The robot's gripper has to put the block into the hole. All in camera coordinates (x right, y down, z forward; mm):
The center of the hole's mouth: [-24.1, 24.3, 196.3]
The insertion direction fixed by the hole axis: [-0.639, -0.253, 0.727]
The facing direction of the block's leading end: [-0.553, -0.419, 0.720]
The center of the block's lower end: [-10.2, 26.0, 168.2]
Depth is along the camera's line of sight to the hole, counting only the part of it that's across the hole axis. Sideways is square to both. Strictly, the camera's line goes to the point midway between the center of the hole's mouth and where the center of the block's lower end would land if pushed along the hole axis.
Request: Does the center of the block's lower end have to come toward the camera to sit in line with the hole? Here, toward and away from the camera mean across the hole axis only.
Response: no
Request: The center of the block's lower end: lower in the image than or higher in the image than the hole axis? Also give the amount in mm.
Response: higher, 1.2 mm
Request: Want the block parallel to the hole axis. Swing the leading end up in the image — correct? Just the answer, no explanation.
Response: no
